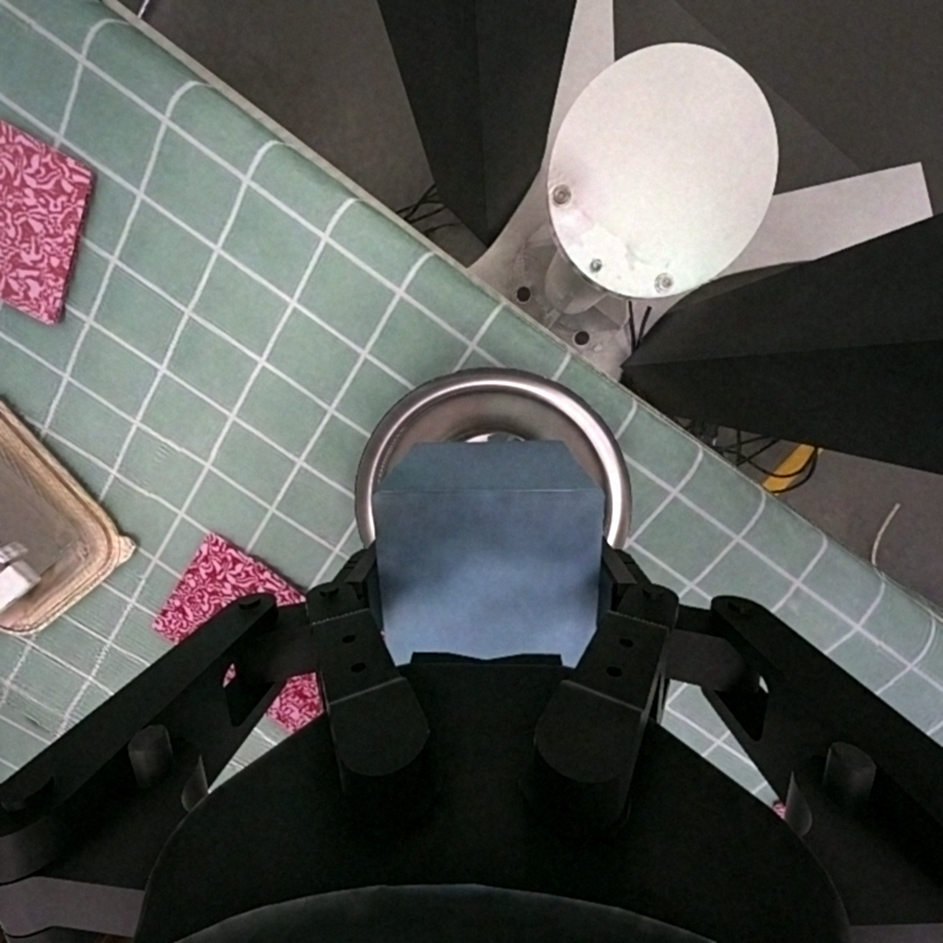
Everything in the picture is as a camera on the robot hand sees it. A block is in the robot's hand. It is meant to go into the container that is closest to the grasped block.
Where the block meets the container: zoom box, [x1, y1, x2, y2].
[240, 190, 760, 710]
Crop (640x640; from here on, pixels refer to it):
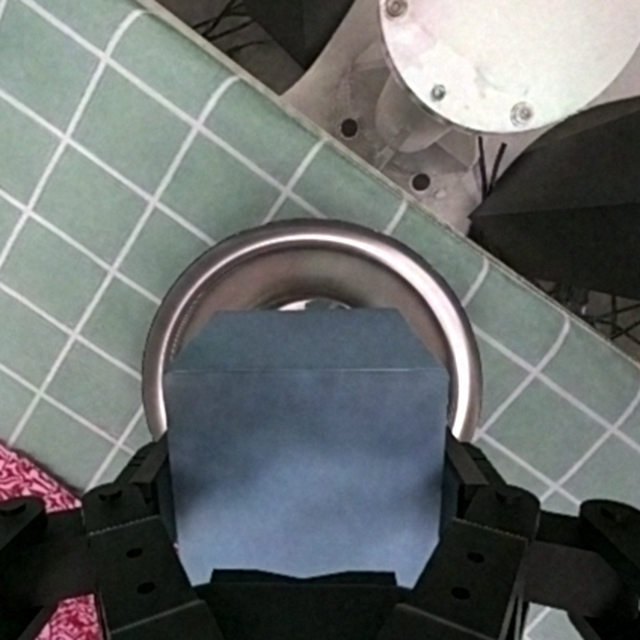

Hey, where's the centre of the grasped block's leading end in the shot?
(307, 399)

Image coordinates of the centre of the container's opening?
(309, 394)

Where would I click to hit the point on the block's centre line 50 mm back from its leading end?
(307, 466)

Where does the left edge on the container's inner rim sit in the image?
(144, 387)

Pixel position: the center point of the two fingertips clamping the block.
(307, 454)

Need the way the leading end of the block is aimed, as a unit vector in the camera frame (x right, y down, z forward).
[0.04, -0.28, 0.96]

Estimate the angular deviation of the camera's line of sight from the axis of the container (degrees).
19°

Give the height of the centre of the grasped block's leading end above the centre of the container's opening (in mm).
5.9 mm

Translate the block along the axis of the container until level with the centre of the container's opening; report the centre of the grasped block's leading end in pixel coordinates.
(307, 394)

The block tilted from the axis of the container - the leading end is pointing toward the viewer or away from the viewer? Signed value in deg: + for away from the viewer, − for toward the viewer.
-3

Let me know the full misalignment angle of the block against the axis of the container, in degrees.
3°
